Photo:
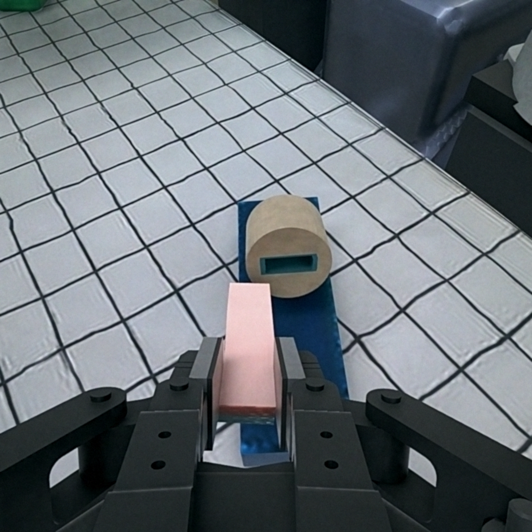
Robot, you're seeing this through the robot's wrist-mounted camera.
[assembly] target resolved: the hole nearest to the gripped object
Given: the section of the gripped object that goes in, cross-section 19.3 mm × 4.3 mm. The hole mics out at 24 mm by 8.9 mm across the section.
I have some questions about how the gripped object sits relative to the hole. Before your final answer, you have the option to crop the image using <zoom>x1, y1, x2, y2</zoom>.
<zoom>160, 240, 340, 420</zoom>
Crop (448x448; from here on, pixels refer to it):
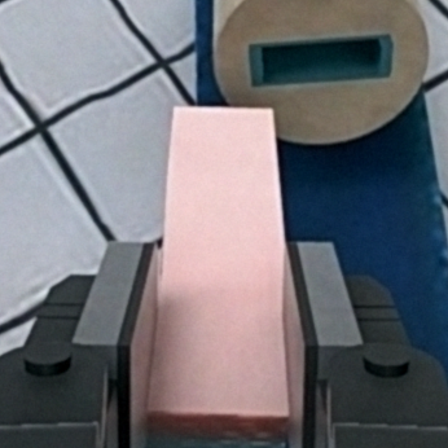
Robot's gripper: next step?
Swing the gripped object's rear end 3° farther from the camera, pivoting on its leading end. Roll it 6° counterclockwise, as seen from its rear end. Move the gripped object 19.7 mm right and 3.1 mm closer to the camera. Then guide it straight in.
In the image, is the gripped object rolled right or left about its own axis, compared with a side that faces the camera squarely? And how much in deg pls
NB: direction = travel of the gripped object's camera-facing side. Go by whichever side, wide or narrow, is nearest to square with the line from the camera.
0°
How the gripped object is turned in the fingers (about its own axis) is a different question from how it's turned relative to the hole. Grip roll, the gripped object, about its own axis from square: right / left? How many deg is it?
0°
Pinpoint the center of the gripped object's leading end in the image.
(223, 115)
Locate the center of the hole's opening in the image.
(321, 61)
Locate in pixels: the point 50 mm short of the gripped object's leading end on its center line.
(220, 302)
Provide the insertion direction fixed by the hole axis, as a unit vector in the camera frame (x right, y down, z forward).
[-0.03, -0.57, 0.82]
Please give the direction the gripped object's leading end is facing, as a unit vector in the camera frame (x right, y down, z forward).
[-0.02, -0.53, 0.85]
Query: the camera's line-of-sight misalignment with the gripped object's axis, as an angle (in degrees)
35°
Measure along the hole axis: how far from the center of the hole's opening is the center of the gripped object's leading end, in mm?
11.8 mm
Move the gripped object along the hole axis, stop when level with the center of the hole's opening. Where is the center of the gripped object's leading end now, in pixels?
(223, 79)
